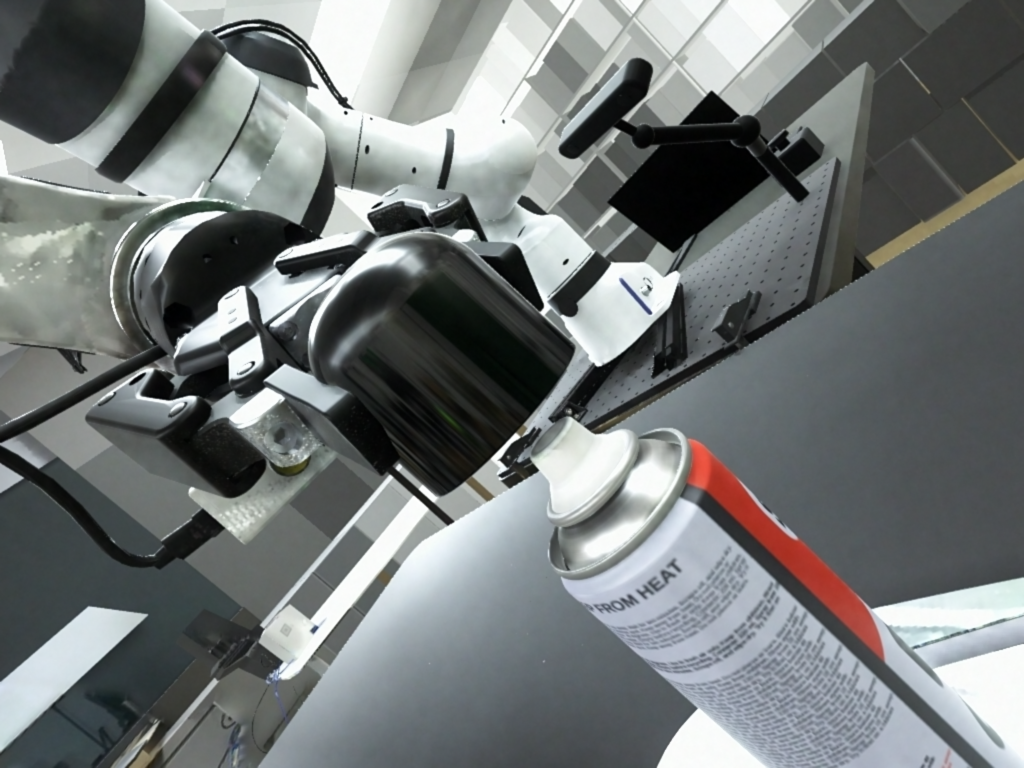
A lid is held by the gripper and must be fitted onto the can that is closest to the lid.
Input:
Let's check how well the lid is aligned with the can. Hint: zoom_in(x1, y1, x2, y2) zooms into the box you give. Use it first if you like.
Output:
zoom_in(260, 220, 600, 560)
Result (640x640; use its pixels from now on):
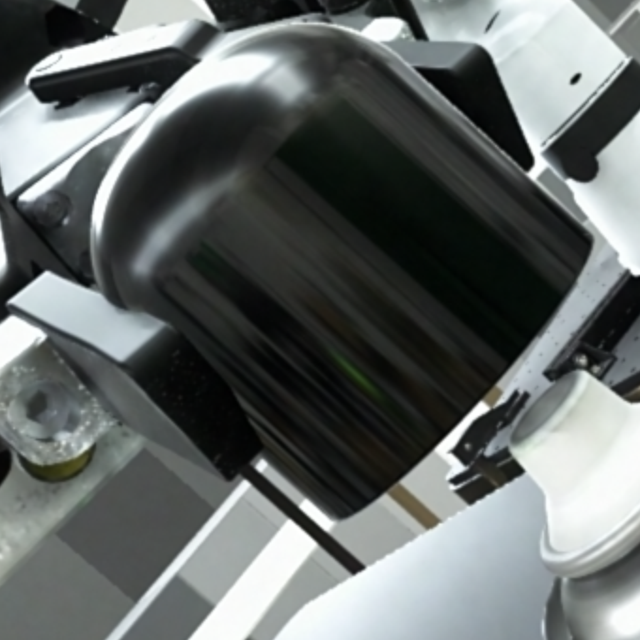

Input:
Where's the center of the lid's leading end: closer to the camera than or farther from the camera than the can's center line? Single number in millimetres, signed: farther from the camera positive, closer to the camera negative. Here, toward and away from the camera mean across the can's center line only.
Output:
1.6

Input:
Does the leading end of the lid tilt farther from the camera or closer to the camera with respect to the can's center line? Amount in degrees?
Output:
0°

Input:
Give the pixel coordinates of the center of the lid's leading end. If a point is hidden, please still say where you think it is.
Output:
(460, 373)

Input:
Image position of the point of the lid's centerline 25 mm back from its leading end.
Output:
(327, 252)

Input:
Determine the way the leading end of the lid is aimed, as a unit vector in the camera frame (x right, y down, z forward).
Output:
[0.73, 0.68, 0.11]

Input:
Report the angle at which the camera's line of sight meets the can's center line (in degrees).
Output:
77

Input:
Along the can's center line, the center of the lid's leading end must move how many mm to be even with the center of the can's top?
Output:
11.6 mm

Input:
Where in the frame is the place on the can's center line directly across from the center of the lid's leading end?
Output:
(483, 351)
